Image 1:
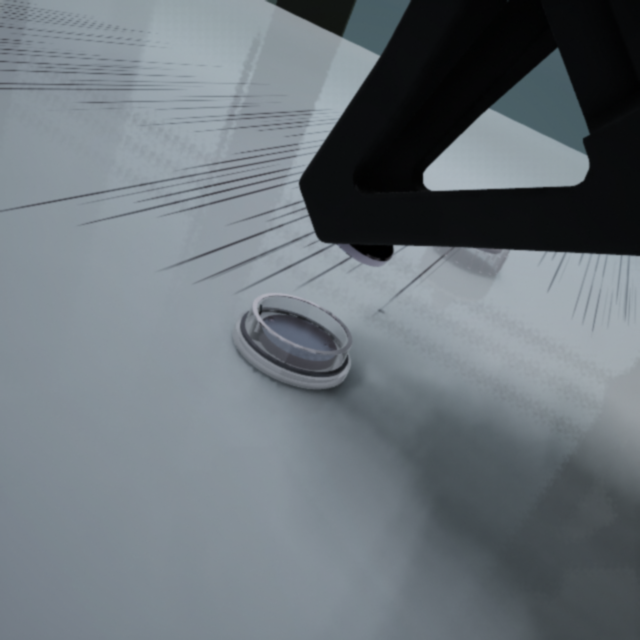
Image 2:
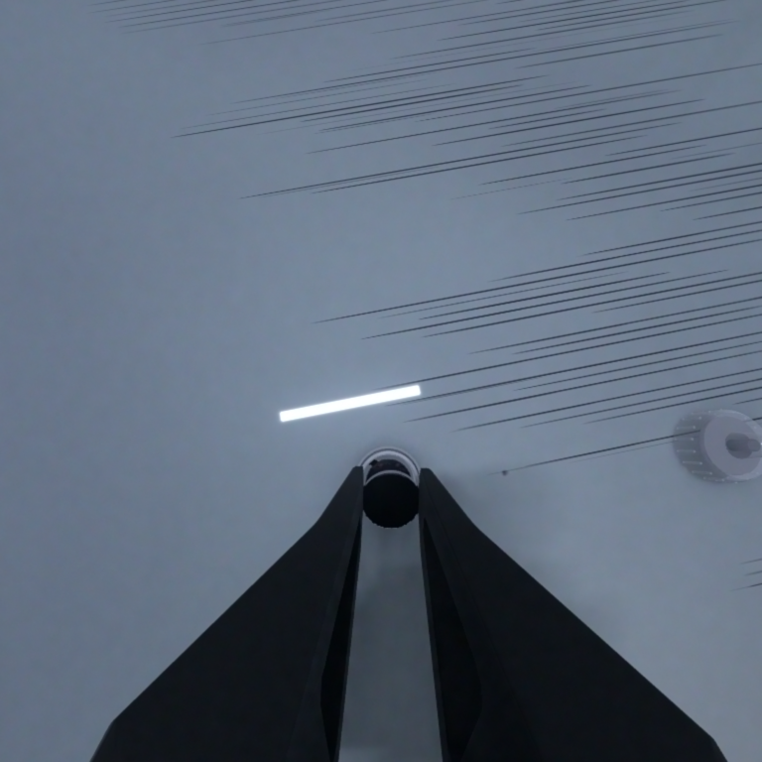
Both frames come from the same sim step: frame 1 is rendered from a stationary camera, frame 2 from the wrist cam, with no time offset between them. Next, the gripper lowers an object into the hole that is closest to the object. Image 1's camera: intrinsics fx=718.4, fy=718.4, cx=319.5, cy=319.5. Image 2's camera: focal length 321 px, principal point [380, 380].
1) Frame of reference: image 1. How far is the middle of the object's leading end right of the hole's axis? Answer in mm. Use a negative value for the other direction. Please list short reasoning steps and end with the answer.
Leading end at [351, 234], hole at [303, 322]
Gap along the axis ≈ 24.9 mm
Pushed straight in, it lands at [310, 326]
Its miss has a component of 8.0 px right
Scale that way ≈ 4.22 px/mm
Offset = 8.0 / 4.22 = 1.9 mm
=> 1.9
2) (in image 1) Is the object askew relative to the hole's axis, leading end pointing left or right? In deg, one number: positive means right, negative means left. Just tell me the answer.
-18
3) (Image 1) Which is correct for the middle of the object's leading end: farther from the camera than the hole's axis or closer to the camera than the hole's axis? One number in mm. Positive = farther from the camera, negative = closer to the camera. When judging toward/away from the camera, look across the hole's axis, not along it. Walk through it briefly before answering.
Leading end at [351, 234], hole at [303, 322]
Gap along the axis ≈ 24.9 mm
Pushed straight in, it lands at [310, 326]
Its miss has a component of 1.0 px closer to the camera
Scale that way ≈ 1.85 px/mm
Offset = 1.0 / 1.85 = 0.5 mm
=> -0.5
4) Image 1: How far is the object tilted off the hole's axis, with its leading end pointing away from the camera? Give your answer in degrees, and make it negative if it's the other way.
9
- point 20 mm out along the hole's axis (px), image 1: [335, 249]
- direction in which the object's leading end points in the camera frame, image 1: [-0.61, 0.58, 0.54]
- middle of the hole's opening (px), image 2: [388, 482]
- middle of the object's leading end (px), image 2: [390, 496]
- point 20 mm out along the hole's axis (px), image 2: [389, 488]
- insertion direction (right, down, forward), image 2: [0.01, 0.19, 0.98]
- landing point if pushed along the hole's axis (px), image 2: [389, 487]
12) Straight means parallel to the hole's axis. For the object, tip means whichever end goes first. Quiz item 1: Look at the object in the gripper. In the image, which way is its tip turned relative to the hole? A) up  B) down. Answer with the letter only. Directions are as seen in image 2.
A
